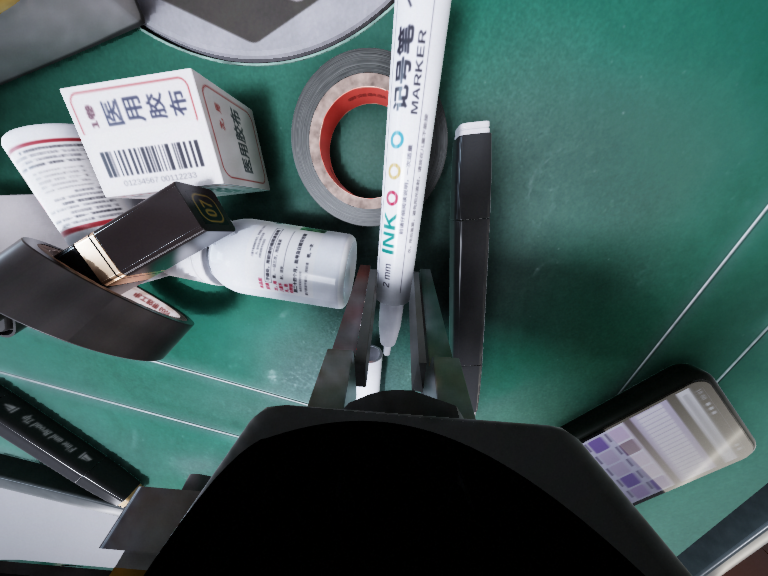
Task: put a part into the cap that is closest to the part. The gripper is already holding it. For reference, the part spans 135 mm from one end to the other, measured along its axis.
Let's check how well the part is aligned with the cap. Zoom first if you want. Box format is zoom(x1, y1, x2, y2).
zoom(330, 300, 460, 430)
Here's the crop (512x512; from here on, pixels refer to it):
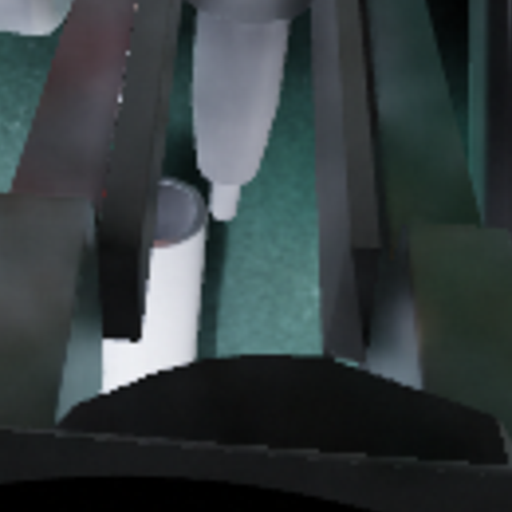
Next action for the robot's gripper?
Shift the part 9.0 mm left and 10.0 mm to the far side. Then push it straight in.
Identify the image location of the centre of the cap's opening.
[153, 209]
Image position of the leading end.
[222, 217]
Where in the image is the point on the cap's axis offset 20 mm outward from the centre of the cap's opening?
[158, 89]
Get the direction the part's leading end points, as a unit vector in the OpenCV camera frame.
[-0.07, 0.89, 0.45]
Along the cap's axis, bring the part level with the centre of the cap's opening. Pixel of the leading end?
[218, 267]
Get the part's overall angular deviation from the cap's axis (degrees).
1
